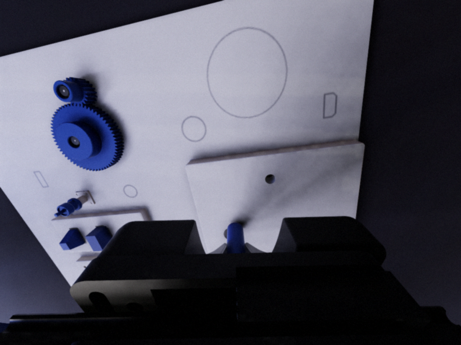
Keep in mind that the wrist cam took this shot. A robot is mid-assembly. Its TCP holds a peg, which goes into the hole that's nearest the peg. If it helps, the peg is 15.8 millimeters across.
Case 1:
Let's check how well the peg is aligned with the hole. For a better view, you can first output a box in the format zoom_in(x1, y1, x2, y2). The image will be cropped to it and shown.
zoom_in(200, 170, 300, 270)
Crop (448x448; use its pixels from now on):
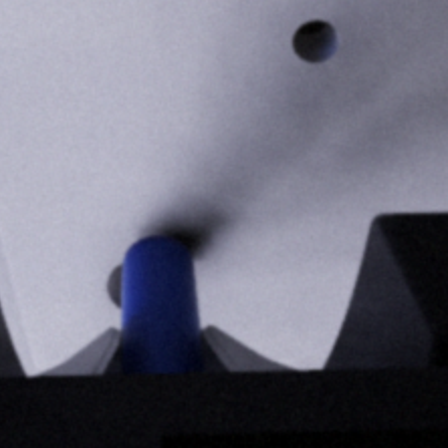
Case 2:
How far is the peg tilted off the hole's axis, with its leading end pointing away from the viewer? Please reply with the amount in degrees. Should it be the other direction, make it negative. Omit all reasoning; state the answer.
3
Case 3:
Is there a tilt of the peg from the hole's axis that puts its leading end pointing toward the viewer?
no
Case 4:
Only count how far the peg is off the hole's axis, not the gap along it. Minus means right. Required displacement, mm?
2.8 mm
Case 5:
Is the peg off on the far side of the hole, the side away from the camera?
No
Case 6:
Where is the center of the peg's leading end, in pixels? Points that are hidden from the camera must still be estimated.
(158, 263)
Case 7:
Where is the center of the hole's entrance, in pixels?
(143, 288)
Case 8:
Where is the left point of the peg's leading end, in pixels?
(122, 261)
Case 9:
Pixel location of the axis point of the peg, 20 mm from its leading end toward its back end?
(160, 327)
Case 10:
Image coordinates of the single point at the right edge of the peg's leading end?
(193, 266)
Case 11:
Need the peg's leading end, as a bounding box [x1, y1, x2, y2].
[122, 234, 193, 292]
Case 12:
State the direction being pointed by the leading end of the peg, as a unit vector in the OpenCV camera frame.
[0.00, -0.33, 0.94]
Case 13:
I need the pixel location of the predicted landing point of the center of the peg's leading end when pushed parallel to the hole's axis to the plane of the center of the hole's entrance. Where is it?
(159, 252)
